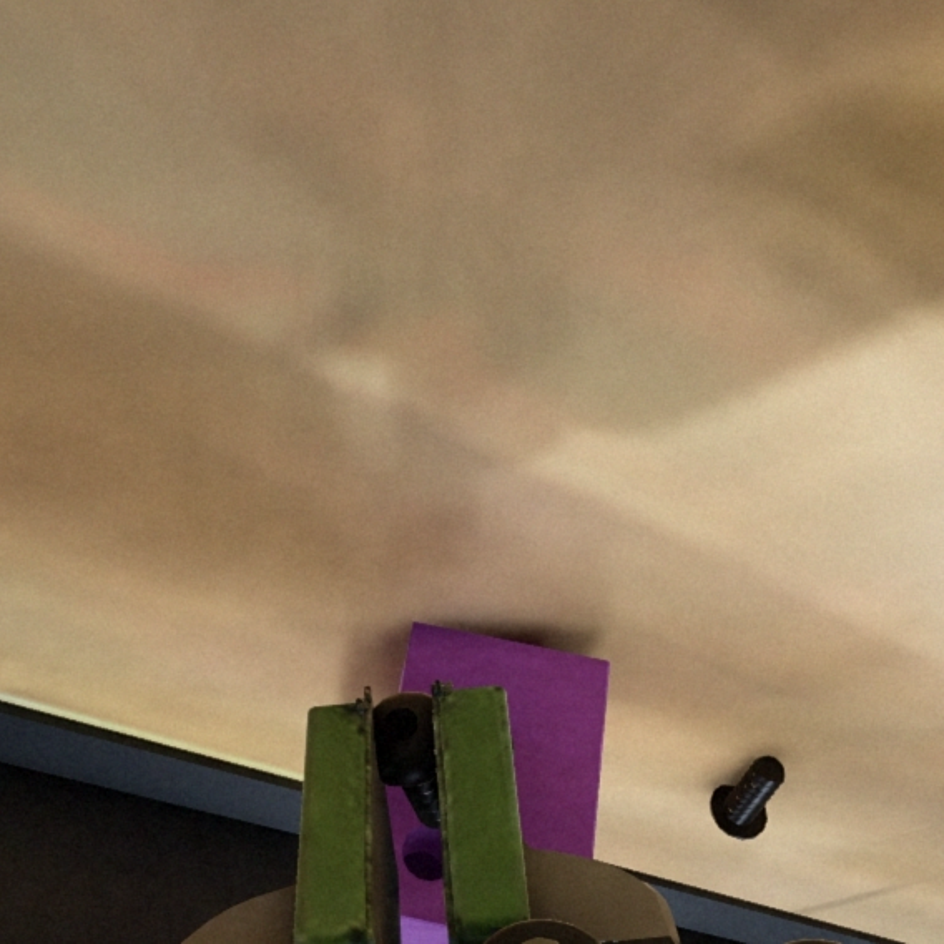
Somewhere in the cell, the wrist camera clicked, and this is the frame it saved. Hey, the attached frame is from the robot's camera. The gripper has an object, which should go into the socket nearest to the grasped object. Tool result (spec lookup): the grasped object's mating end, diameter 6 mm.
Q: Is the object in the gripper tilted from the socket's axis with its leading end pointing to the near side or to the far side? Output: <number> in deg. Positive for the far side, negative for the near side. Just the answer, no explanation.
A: -1
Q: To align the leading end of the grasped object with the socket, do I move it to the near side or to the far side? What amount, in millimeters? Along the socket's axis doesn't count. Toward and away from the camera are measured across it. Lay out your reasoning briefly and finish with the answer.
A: Leading end at x=441, y=808, socket at x=429, y=852
Gap along the axis ≈ 25.5 mm
Pushed straight in, it lands at x=420, y=873
Its miss has a component of 22.3 px to the near side
Scale that way ≈ 7.8 px/mm
Offset = 22.3 / 7.8 = 2.9 mm
=> 2.9 mm to the far side
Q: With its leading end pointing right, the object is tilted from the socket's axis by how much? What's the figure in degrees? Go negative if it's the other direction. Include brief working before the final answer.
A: Leading end at x=441, y=808
10 mm back along its center line: x=421, y=766
If it were straight, that would be at x=451, y=778
The difference has a component of 32.5 px left
At about 9.2 px/mm, that's 32.5 / 9.2 = 3.5 mm
Its tail end leans asin(3.5 / 10) = 20° that way, so its leading end points right
=> 20
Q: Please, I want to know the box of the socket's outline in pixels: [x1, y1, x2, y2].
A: [401, 824, 456, 881]
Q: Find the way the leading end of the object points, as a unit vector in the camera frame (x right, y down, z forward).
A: [0.26, 0.69, 0.67]
